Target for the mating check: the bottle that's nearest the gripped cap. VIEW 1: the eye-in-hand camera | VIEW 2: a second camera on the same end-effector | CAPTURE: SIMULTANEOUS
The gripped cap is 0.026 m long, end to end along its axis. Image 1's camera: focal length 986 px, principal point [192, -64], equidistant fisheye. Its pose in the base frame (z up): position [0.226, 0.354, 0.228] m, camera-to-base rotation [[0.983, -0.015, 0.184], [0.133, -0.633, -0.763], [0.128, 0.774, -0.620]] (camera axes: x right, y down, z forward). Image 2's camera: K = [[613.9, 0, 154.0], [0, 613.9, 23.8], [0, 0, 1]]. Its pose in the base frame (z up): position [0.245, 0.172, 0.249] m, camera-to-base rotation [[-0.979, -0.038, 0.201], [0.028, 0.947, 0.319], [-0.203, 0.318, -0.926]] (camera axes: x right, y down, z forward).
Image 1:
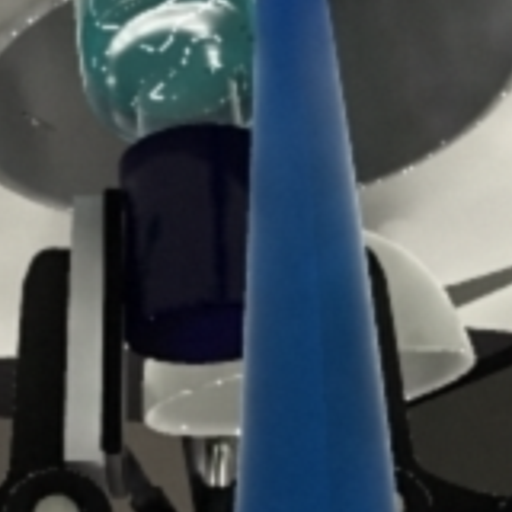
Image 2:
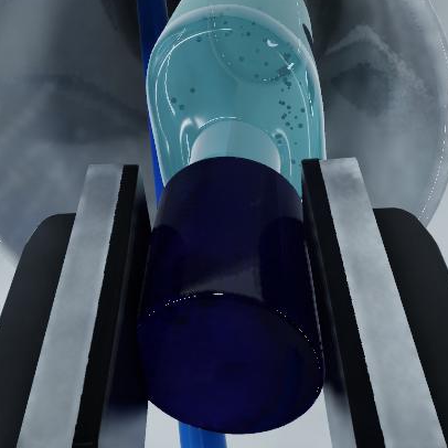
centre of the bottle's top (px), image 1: [185, 93]
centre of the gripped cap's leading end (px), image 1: [196, 163]
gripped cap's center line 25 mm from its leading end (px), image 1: [213, 328]
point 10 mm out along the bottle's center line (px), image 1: [193, 153]
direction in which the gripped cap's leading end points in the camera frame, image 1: [-0.08, -0.73, 0.68]
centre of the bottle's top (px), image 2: [235, 161]
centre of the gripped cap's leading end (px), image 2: [230, 216]
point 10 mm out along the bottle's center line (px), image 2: [230, 195]
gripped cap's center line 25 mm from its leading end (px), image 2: [223, 360]
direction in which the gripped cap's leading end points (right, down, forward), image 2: [0.15, -0.39, 0.91]
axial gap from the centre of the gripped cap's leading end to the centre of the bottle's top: 12.6 mm
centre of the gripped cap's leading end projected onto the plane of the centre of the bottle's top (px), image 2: [237, 171]
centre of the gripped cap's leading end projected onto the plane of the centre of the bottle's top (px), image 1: [185, 87]
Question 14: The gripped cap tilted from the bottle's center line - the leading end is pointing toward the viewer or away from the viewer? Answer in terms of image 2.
toward
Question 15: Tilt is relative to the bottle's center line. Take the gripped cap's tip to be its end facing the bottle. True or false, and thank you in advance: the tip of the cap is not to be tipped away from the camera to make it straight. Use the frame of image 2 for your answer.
False
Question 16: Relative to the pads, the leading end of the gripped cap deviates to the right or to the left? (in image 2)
right
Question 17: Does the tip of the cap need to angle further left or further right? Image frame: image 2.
Further right
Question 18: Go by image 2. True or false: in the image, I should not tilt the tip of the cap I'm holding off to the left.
True
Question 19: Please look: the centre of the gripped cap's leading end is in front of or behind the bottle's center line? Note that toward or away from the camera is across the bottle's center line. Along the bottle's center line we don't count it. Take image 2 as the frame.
behind
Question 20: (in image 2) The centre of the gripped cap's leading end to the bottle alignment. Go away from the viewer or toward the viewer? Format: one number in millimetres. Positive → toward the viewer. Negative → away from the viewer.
1.9
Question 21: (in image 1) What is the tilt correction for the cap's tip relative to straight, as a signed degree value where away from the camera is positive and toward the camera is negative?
-5°
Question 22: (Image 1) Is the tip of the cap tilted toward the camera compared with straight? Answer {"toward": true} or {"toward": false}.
{"toward": false}
